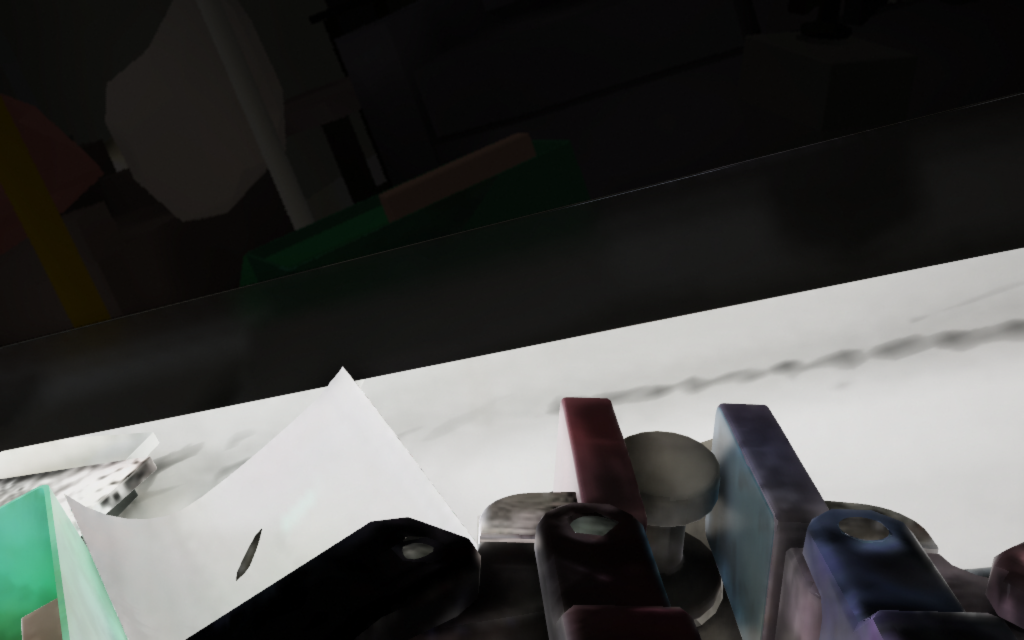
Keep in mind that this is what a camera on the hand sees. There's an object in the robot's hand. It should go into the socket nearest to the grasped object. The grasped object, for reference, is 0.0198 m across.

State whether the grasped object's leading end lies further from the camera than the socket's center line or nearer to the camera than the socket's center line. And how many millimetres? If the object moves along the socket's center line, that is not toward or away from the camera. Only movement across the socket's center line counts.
nearer, 1.7 mm
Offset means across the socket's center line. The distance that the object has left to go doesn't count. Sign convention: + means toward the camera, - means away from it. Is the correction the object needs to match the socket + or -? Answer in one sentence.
The correction is -.
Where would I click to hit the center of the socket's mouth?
(650, 581)
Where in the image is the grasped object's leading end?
(652, 581)
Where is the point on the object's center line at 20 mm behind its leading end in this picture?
(662, 473)
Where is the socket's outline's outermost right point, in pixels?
(723, 590)
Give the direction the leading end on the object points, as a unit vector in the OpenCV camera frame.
[-0.01, 0.86, 0.50]
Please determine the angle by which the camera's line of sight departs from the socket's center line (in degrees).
47.0 degrees
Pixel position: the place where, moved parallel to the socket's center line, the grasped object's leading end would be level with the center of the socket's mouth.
(651, 589)
